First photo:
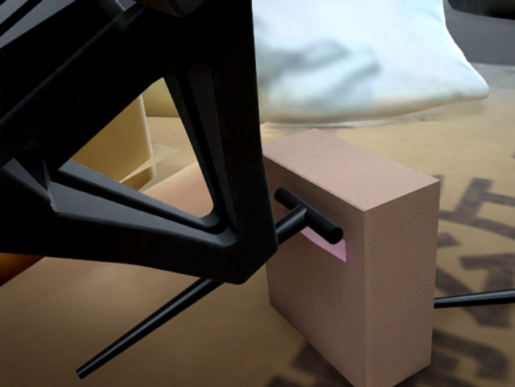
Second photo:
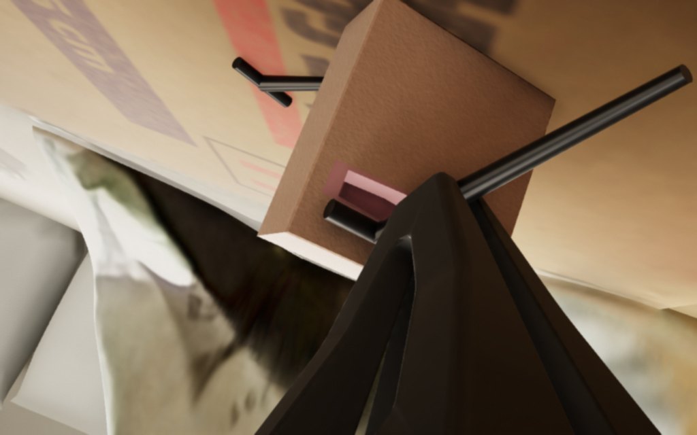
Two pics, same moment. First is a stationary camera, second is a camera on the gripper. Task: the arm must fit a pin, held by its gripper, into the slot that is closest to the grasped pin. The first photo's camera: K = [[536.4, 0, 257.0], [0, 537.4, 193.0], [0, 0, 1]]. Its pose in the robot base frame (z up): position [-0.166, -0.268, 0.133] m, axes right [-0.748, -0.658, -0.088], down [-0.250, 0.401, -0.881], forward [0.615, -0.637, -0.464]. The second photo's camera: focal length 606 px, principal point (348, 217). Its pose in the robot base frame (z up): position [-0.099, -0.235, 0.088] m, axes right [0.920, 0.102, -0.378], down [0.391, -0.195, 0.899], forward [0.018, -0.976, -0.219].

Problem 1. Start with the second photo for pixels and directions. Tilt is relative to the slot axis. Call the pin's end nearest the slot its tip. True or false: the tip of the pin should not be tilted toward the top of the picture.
False
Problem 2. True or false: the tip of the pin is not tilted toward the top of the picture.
True
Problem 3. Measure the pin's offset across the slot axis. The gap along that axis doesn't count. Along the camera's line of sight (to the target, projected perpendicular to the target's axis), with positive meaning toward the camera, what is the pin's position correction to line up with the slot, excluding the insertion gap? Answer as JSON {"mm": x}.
{"mm": -8}
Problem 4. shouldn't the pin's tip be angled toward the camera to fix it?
no
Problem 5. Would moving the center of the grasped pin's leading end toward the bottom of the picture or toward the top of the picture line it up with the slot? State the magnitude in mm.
6 mm up
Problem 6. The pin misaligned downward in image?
Yes
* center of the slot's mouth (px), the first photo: (312, 229)
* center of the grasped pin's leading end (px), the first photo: (313, 208)
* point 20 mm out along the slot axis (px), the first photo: (251, 253)
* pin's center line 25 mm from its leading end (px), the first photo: (237, 262)
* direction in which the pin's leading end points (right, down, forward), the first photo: [0.81, -0.55, 0.20]
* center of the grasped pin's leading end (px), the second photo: (375, 238)
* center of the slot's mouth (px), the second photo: (398, 210)
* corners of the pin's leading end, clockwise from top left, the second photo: (325, 203), (425, 254), (422, 271), (321, 220)
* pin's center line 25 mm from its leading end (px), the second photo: (448, 199)
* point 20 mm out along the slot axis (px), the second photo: (444, 203)
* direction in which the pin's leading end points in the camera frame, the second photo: [-0.53, 0.33, 0.78]
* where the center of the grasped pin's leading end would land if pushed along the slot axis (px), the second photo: (372, 238)
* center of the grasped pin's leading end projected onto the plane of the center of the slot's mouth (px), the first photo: (318, 206)
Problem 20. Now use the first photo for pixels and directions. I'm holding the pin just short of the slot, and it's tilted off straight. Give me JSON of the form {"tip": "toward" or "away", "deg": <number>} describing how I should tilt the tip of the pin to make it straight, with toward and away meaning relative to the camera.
{"tip": "away", "deg": 14}
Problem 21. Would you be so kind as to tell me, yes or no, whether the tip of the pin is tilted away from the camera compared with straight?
No
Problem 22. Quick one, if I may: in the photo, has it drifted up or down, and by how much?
Up, 5 mm
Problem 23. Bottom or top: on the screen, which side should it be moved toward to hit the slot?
bottom
